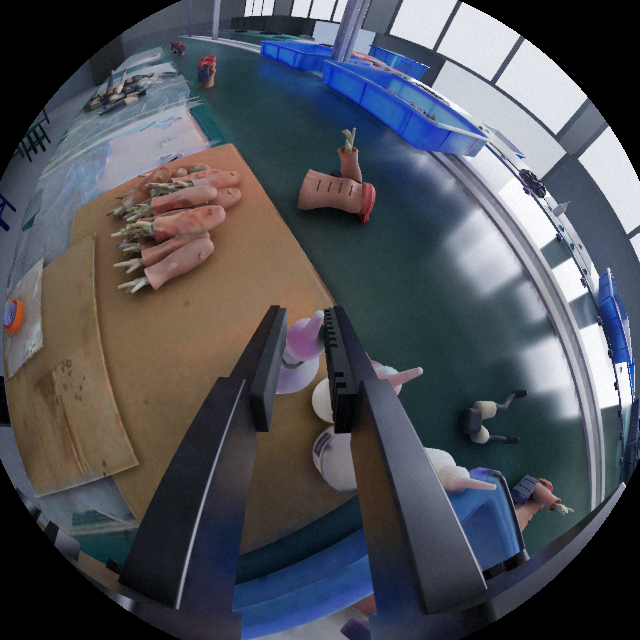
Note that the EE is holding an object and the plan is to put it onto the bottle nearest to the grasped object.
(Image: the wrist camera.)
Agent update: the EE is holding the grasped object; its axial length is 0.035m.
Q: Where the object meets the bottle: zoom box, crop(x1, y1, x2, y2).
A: crop(260, 290, 360, 390)
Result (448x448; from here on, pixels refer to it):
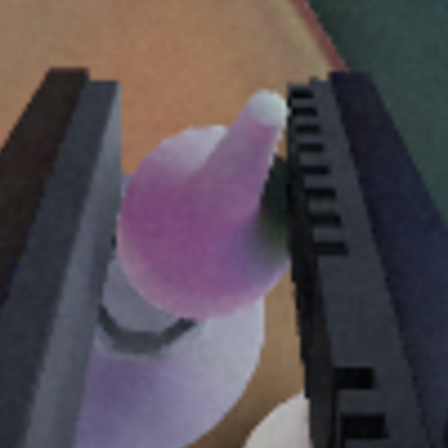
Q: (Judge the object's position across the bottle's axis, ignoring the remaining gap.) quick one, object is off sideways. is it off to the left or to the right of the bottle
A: to the right
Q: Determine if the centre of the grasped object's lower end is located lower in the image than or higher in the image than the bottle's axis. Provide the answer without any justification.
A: higher
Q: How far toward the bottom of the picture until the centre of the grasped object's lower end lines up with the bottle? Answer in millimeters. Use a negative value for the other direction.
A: 5
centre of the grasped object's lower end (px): (199, 238)
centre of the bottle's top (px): (145, 284)
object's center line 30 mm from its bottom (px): (249, 131)
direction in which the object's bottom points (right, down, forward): [-0.18, 0.34, 0.92]
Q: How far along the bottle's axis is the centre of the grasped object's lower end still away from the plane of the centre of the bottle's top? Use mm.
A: Hard to tell when looking along the axis: about 0 to 4 mm. A look from the side would settle it.
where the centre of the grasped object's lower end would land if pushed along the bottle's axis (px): (197, 241)
